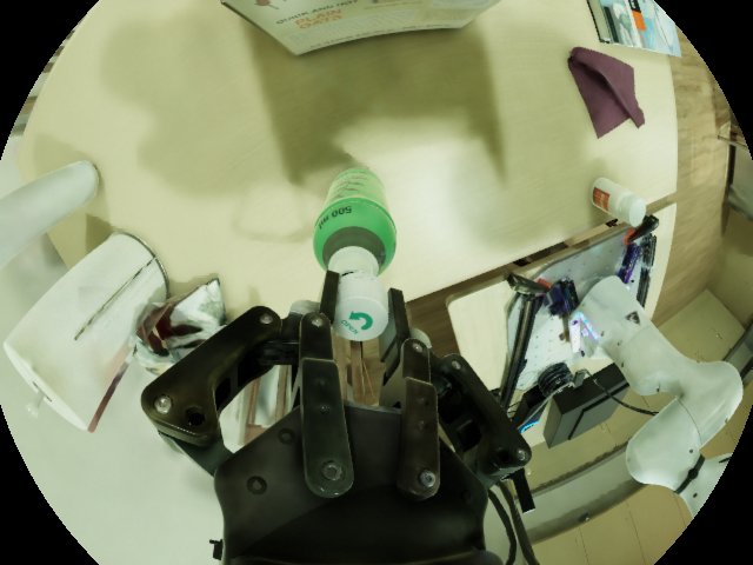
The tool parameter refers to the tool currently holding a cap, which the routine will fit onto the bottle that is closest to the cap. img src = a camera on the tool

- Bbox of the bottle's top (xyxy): [331, 269, 374, 304]
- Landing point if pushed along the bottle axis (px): (359, 284)
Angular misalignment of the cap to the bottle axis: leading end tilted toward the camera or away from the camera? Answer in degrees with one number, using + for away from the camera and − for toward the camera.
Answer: 0
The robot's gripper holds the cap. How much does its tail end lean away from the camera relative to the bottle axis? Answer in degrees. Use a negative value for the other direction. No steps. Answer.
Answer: 0
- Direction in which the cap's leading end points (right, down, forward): [-0.04, -0.57, 0.82]
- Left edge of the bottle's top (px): (330, 287)
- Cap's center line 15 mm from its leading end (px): (359, 313)
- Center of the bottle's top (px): (352, 287)
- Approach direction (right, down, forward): [-0.05, -0.56, 0.82]
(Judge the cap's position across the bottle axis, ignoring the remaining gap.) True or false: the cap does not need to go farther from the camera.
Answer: False
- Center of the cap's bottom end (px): (359, 295)
